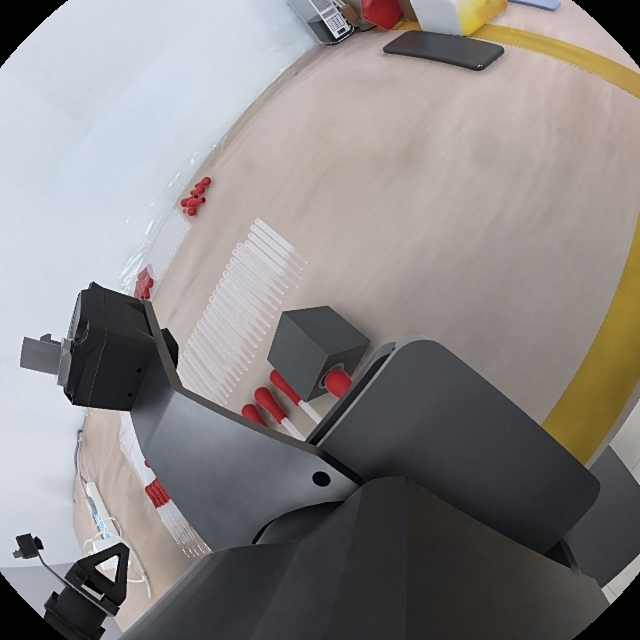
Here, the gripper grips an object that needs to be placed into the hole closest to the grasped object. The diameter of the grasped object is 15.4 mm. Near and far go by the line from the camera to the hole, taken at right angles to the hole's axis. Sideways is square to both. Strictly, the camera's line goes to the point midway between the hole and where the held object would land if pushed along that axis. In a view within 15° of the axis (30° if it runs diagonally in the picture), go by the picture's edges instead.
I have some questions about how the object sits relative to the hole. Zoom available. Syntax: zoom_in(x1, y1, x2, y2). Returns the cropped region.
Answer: zoom_in(290, 340, 390, 440)
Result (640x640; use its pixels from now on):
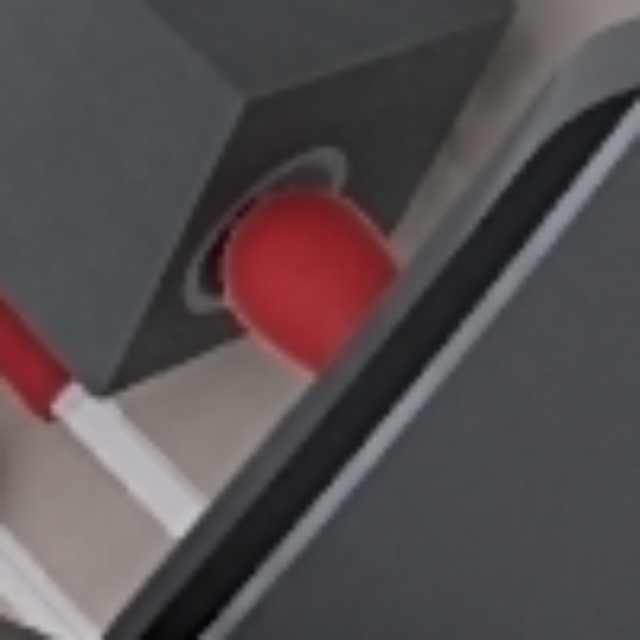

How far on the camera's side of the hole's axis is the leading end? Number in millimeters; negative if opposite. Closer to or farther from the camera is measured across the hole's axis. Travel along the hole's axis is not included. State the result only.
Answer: 7.3

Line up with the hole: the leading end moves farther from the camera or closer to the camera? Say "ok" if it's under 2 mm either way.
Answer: Farther

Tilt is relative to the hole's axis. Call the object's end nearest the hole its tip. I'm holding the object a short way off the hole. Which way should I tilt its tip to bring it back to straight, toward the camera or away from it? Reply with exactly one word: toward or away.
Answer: toward

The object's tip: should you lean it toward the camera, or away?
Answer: toward

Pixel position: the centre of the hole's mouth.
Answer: x=267, y=231

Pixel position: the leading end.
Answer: x=253, y=218

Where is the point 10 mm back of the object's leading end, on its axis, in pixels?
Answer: x=319, y=285

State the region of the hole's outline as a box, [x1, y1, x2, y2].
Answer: [197, 161, 333, 298]

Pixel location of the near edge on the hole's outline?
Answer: x=242, y=207

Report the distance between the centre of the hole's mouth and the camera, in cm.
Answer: 18.2 cm

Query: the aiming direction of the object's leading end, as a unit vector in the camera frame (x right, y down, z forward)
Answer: [-0.60, -0.53, 0.60]

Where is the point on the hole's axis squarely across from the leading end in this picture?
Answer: x=273, y=237

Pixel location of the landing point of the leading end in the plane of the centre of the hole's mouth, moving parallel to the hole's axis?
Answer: x=247, y=212

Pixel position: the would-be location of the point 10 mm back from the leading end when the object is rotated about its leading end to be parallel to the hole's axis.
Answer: x=323, y=287
